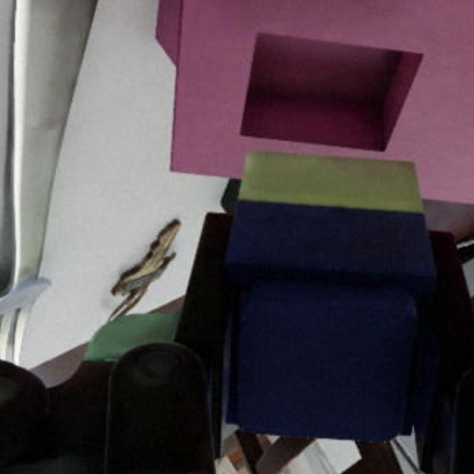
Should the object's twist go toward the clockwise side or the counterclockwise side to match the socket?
clockwise
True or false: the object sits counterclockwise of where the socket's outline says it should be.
True.
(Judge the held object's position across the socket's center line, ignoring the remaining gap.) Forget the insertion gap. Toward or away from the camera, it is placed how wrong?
Too far away from the camera
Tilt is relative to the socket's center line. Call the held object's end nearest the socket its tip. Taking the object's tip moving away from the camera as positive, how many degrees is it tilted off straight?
28°
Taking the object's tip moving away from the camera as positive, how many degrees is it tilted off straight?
28°
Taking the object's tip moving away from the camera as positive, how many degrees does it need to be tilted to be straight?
-28°
